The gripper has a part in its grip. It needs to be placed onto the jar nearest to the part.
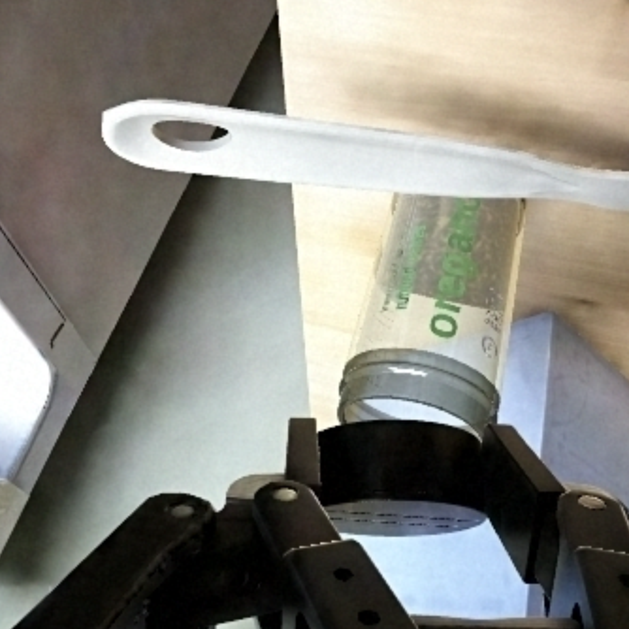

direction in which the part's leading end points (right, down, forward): [0.02, -0.88, 0.47]
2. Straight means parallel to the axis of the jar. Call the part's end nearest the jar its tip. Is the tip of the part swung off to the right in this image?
No.
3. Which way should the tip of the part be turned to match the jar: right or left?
Right
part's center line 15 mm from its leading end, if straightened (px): [378, 500]
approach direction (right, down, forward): [0.27, -0.82, 0.50]
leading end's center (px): [390, 448]
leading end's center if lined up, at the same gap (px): [404, 457]
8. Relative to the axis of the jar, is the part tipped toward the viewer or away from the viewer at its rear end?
away
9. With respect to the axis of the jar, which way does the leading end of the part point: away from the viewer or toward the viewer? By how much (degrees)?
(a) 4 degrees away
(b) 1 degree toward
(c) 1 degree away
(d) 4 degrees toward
d
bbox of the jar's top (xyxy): [335, 395, 488, 464]
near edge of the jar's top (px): [418, 399]
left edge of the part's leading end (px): [302, 448]
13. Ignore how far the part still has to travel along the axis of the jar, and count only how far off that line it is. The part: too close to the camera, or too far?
Too close
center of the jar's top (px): [410, 432]
